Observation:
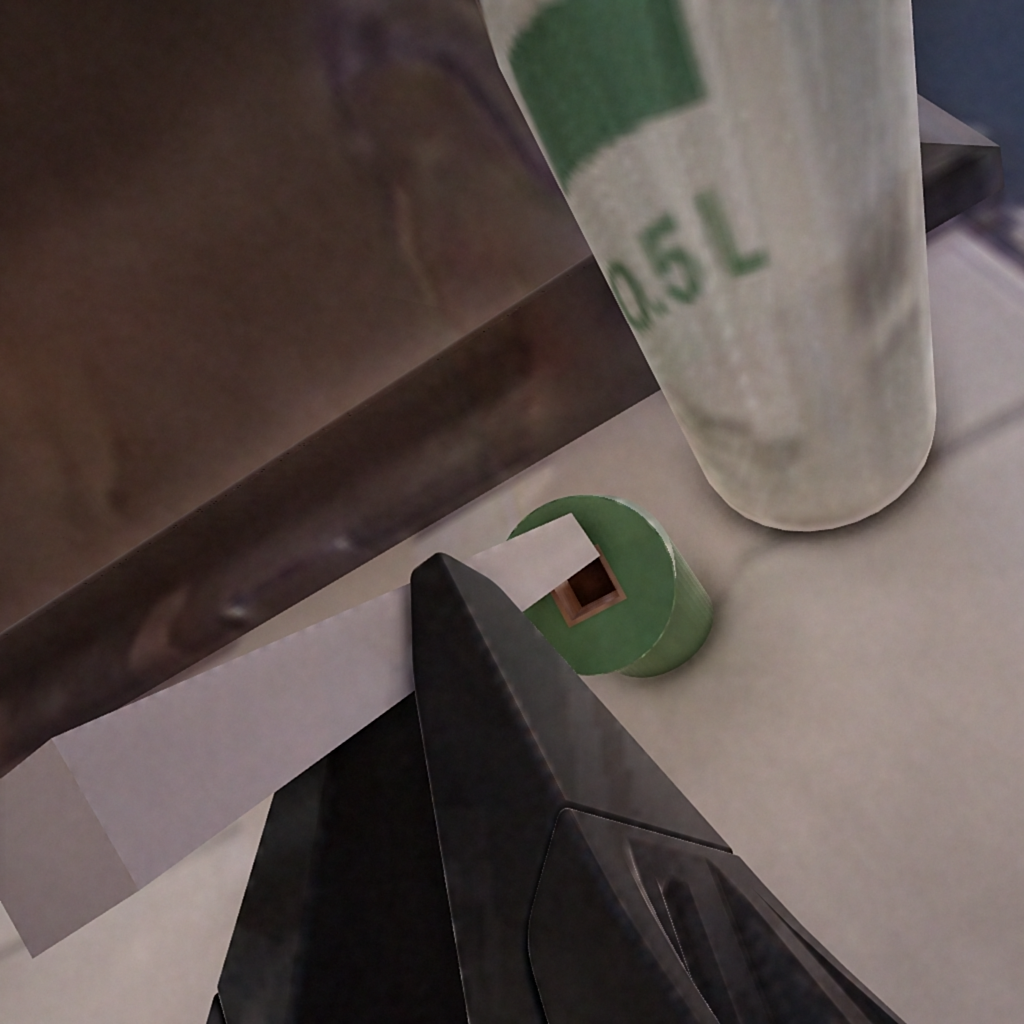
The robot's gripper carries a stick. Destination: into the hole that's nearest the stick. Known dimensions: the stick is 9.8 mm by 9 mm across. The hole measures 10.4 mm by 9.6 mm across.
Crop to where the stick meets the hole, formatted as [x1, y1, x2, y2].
[430, 450, 650, 670]
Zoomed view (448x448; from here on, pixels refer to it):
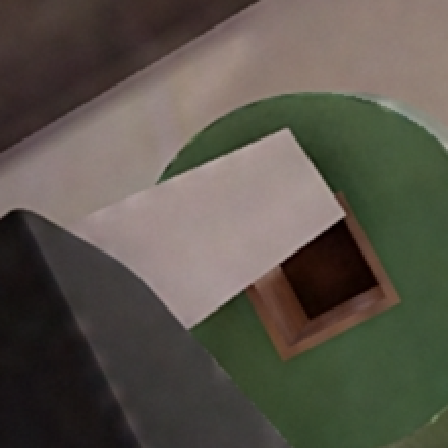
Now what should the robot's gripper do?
Tilt the stick's rear end 8° right and 5° up in the image, pivoting on its leading end. Turn it 6° clockwise, as seen from its rear end. Shift the stick 2.5 mm right and 7.6 mm down in the image. Then guide it straight in.
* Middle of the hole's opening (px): [312, 277]
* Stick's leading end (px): [272, 201]
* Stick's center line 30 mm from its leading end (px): [156, 268]
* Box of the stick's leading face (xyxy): [201, 128, 346, 273]
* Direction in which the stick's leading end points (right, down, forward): [0.33, -0.11, 0.94]
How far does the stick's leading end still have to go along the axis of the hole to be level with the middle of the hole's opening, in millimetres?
Can't tell exactly from nearly end-on: about 0 to 12 mm. A look from the side would settle it.
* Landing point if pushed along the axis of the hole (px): [285, 194]
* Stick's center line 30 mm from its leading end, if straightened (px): [213, 231]
